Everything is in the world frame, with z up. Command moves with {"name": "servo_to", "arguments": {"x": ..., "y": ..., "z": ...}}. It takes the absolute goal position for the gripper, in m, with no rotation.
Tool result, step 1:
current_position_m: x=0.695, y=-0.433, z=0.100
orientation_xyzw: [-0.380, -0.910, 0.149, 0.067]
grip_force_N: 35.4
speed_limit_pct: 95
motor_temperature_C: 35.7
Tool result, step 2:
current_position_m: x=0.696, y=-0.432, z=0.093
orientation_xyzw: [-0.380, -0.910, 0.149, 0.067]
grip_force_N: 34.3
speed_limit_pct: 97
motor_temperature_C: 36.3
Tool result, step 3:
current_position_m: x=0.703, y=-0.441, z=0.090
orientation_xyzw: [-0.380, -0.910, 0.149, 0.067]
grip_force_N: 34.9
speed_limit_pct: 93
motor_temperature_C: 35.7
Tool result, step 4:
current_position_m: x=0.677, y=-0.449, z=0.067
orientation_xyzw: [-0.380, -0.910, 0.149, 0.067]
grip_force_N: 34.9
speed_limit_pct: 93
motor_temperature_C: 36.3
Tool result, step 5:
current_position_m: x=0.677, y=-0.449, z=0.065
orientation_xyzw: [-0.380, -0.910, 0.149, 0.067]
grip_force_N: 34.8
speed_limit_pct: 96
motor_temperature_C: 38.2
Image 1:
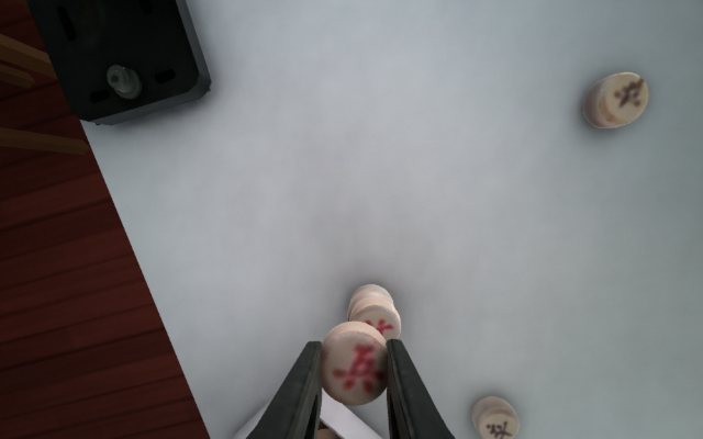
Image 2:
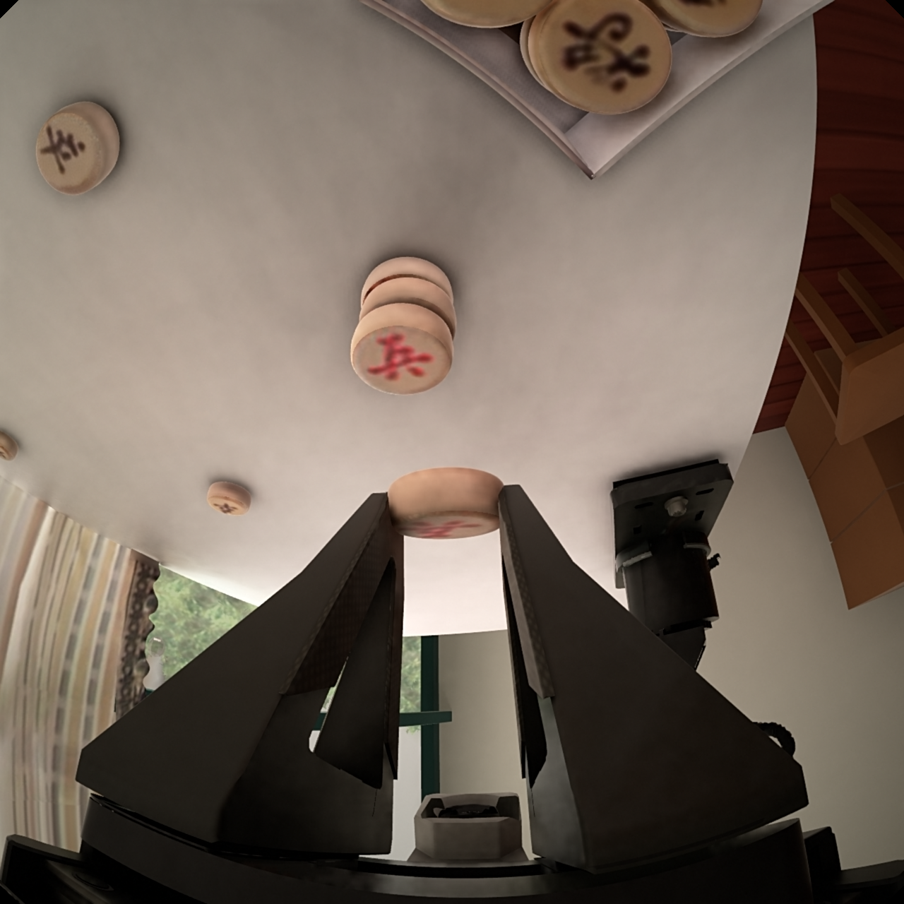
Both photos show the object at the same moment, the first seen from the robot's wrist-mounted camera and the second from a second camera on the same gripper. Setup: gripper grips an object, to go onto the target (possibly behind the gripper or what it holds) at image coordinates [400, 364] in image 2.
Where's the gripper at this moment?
x=0.677, y=-0.449, z=0.065

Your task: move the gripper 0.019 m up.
{"name": "servo_to", "arguments": {"x": 0.677, "y": -0.449, "z": 0.084}}

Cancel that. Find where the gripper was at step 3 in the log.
x=0.703, y=-0.441, z=0.090

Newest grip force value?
34.8 N
